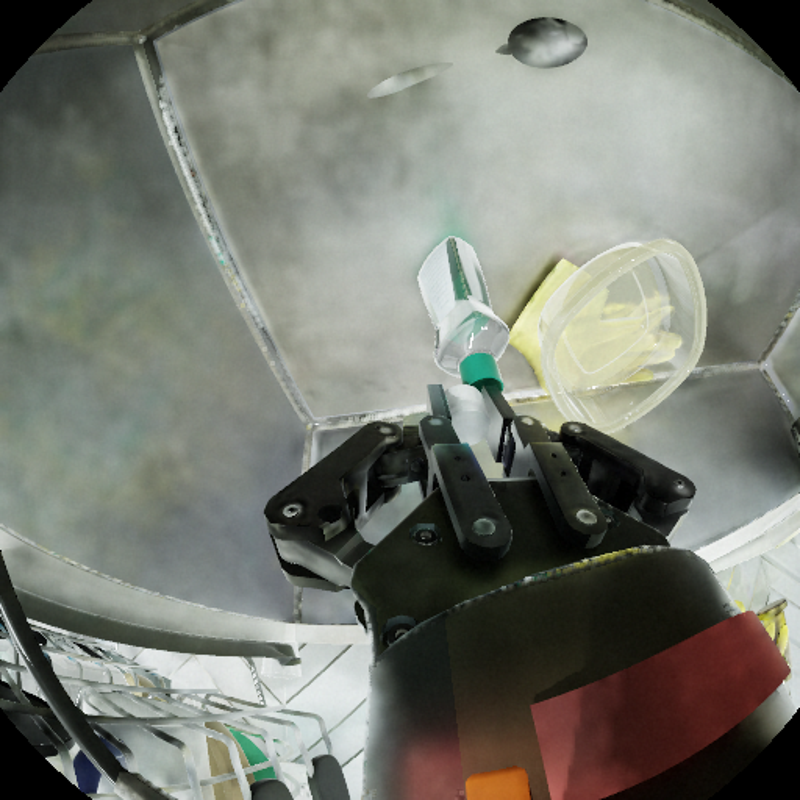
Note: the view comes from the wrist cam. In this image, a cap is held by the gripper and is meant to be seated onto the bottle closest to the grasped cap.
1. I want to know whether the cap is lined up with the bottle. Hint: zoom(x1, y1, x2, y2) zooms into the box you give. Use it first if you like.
zoom(380, 330, 560, 510)
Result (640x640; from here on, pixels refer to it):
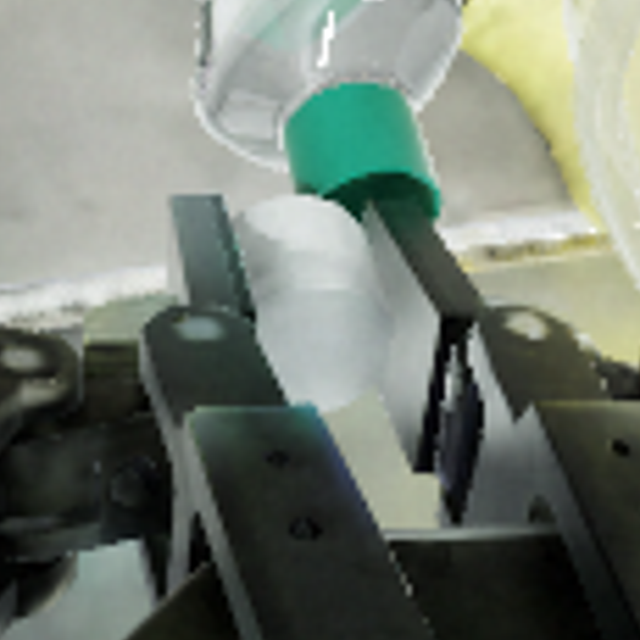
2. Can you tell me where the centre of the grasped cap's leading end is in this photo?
[286, 262]
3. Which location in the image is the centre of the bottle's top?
[372, 215]
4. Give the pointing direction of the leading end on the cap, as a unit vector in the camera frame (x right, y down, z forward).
[-0.03, -0.63, 0.78]
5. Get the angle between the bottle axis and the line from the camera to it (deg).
53
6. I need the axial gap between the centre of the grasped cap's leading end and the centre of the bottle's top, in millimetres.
4.9
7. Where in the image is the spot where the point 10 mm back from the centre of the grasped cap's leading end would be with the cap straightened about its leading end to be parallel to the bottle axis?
[299, 322]
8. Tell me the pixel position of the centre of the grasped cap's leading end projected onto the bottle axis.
[380, 243]
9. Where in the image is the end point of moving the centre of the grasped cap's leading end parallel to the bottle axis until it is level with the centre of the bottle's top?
[280, 234]
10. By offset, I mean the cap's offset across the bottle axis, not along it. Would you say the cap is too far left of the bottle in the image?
Yes
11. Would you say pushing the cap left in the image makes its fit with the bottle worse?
Yes
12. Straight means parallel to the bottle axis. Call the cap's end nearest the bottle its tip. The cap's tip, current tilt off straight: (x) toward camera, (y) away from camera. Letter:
y
